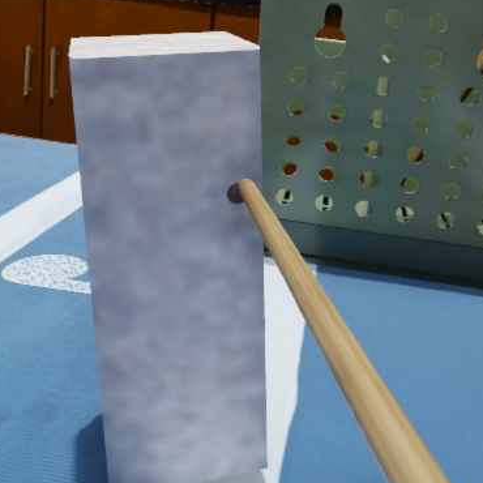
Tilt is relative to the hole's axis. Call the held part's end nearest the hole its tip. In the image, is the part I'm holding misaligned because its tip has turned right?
Yes

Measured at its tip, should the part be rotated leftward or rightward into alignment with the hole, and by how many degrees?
Leftward, 2°

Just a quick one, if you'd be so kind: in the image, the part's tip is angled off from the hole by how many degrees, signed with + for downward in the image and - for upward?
-3°

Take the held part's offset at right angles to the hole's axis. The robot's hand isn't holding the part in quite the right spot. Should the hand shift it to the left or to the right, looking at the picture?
It should shift it to the left.

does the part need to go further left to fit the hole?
yes

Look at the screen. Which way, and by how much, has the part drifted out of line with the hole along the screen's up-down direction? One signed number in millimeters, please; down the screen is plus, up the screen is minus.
-3 mm
